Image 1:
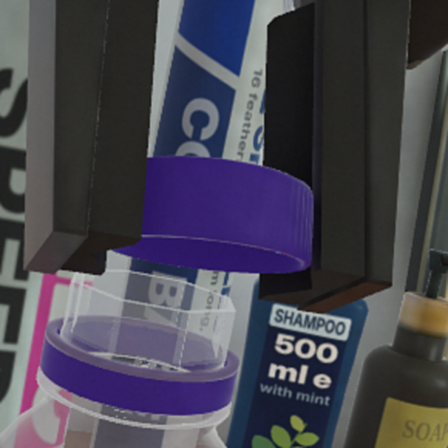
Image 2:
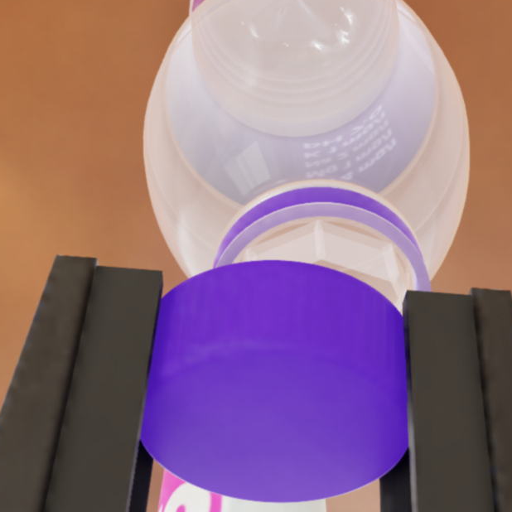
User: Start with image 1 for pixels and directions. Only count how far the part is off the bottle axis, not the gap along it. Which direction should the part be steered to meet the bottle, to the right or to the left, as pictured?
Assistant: It should be steered to the left.

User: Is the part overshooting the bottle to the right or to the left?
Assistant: right

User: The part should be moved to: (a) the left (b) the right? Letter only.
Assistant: a

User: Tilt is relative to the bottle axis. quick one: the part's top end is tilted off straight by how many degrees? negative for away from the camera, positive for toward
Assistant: -17°

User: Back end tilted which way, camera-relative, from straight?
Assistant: Away from the camera.

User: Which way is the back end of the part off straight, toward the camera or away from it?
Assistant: Away from the camera, by 17°.

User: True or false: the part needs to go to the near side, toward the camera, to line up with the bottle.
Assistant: False

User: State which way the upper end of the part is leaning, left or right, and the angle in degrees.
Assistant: Left, 5 degrees

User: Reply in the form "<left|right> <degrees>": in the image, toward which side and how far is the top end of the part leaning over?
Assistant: left 5

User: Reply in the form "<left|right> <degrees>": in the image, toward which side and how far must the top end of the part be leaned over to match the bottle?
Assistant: right 5
